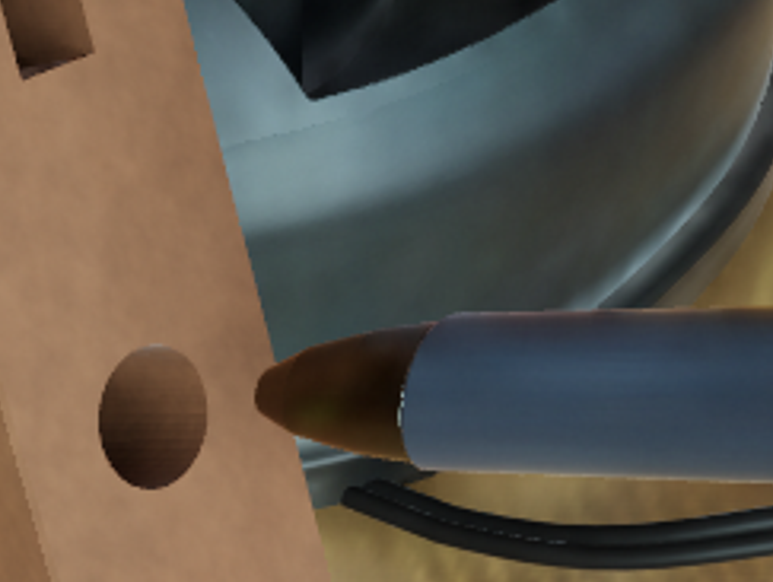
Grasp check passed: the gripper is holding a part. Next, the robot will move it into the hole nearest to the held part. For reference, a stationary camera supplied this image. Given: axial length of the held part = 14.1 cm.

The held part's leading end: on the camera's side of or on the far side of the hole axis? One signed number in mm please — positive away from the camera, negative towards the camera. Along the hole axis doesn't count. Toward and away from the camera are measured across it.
-2.0
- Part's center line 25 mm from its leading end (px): [653, 396]
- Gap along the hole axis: 11.9 mm
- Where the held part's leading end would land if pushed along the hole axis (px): [133, 396]
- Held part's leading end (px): [264, 393]

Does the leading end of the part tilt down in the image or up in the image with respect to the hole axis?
Up

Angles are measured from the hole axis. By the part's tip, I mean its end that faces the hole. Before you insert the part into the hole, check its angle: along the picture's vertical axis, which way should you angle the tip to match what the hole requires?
Down
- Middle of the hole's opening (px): [154, 417]

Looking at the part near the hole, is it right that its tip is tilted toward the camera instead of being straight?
Yes

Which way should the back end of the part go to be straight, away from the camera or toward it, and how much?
Toward the camera, 9 degrees.
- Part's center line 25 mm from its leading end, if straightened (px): [617, 383]
